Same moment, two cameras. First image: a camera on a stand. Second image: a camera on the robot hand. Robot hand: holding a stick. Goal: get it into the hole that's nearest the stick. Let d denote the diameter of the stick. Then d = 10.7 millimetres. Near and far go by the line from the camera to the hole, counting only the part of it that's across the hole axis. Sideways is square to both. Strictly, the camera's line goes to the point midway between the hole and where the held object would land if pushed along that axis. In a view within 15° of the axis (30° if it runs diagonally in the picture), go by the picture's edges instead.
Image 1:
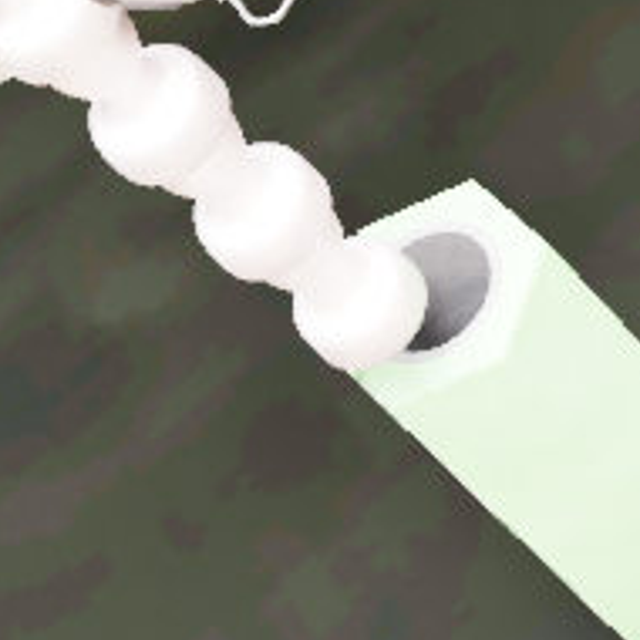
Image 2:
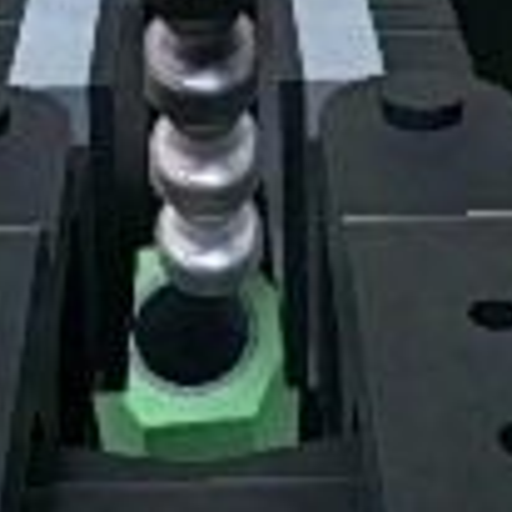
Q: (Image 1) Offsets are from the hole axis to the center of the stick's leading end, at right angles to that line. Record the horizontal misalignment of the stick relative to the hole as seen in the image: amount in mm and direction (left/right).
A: 4.8 mm left
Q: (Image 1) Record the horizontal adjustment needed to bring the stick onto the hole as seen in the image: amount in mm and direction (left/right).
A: 4.8 mm right
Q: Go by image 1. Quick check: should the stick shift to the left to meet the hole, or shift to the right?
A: It should shift to the right.
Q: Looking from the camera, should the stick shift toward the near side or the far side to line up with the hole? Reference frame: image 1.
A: Far side
